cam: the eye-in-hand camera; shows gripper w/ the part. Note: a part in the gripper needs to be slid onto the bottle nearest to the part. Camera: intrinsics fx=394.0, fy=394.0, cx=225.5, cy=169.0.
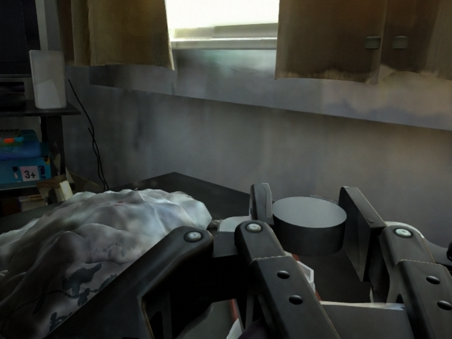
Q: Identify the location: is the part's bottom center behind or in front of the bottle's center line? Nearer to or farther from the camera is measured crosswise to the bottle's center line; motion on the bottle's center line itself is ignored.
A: in front

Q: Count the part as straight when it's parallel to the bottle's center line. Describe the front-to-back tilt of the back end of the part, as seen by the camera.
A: Leaning toward the camera

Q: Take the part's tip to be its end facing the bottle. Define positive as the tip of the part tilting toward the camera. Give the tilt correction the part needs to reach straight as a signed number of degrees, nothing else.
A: 3

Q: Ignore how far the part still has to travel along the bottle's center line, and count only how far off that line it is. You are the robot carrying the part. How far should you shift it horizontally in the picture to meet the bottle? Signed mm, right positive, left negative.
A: -6 mm

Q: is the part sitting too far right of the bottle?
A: yes

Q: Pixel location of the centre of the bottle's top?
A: (287, 272)

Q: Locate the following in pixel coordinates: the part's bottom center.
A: (305, 237)

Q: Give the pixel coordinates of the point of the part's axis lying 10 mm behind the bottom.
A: (307, 215)

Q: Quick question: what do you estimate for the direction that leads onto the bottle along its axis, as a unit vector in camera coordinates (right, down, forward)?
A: [-0.03, 0.96, 0.27]

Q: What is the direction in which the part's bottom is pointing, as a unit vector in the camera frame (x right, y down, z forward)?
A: [-0.02, 0.95, 0.32]

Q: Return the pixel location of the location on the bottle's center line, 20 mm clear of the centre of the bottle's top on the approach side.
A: (290, 230)

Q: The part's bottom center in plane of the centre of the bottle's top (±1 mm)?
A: no

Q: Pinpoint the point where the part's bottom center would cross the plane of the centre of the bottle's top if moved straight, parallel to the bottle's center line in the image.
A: (301, 282)

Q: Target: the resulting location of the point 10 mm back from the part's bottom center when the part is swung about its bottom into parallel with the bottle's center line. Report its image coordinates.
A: (307, 215)

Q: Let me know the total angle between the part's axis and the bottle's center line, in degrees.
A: 3°
